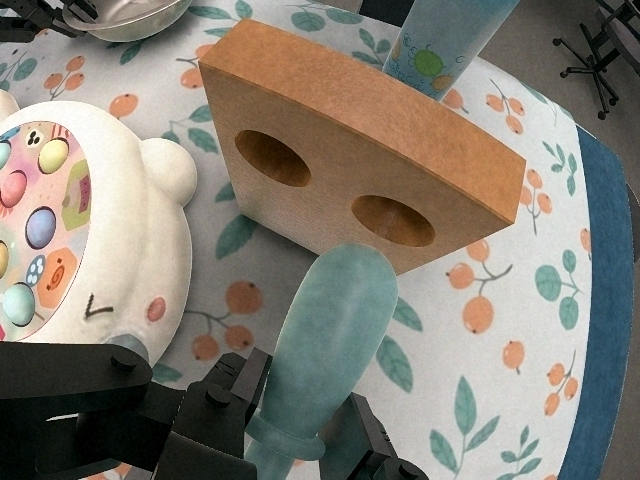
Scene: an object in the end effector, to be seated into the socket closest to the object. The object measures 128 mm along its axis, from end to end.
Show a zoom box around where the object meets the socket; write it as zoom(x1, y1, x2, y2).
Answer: zoom(200, 100, 580, 480)
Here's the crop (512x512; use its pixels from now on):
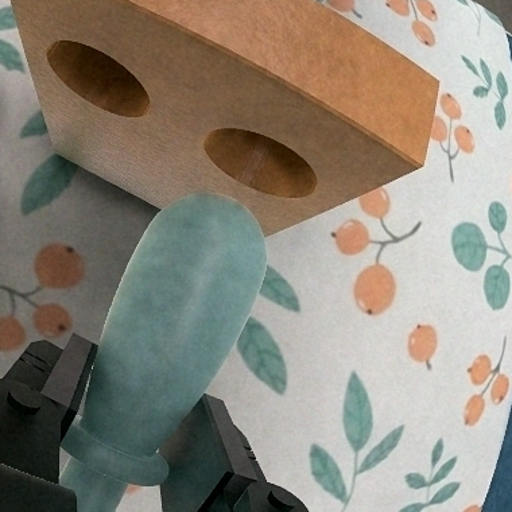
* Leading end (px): [228, 201]
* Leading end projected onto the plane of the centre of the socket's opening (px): [247, 160]
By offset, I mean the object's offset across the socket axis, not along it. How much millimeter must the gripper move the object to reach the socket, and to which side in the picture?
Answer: 3 mm to the right
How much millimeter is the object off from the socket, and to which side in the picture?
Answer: 3 mm to the left
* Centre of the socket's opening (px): [259, 166]
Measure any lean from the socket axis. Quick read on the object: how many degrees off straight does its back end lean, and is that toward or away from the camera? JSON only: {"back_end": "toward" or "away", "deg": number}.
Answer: {"back_end": "toward", "deg": 4}
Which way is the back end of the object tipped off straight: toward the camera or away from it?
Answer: The back end is tipped toward the camera.
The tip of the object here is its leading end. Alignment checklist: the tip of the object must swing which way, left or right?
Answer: right
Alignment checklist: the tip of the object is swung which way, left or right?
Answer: left
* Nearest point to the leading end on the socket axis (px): [240, 207]
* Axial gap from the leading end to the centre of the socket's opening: 12 mm
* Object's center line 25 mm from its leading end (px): [188, 291]
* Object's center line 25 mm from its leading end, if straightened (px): [185, 290]
